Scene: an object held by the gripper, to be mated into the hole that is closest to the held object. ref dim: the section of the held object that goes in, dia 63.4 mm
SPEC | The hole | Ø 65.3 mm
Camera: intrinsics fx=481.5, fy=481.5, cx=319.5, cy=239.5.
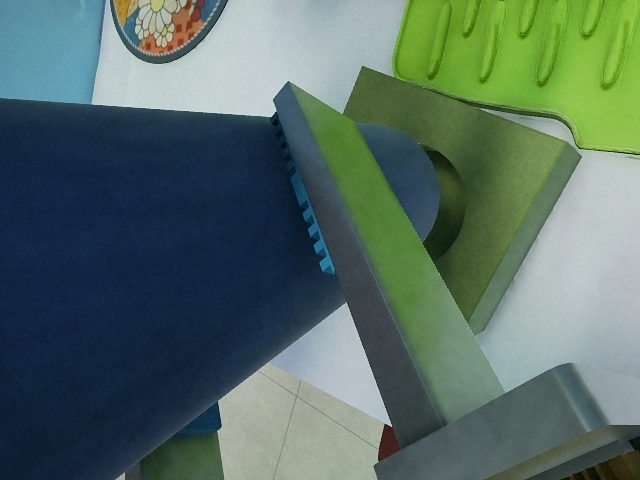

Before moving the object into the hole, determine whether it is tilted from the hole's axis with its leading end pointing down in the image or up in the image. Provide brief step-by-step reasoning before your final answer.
Leading end at [371, 195]
50 mm back along its center line: [323, 209]
If it were straight, that would be at [306, 187]
The difference has a component of 20.0 px down in the image
At about 2.72 px/mm, that's 20.0 / 2.72 = 7.4 mm
Its back end leans asin(7.4 / 50) = 9° that way, so its leading end points up in the image
=> Up

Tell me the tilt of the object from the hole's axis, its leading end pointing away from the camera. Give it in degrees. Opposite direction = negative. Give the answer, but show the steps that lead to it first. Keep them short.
Leading end at [371, 195]
50 mm back along its center line: [323, 209]
If it were straight, that would be at [306, 187]
The difference has a component of 17.6 px toward the camera
At about 2.21 px/mm, that's 17.6 / 2.21 = 8.0 mm
Its back end leans asin(8.0 / 50) = 9° that way, so its leading end points away from the camera
=> 9
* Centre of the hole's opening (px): [402, 206]
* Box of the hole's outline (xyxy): [348, 143, 465, 269]
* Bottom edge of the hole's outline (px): [395, 268]
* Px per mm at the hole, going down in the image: 1.9
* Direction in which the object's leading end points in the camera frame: [0.44, -0.19, 0.88]
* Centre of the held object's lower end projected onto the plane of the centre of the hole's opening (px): [403, 199]
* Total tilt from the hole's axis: 13 degrees
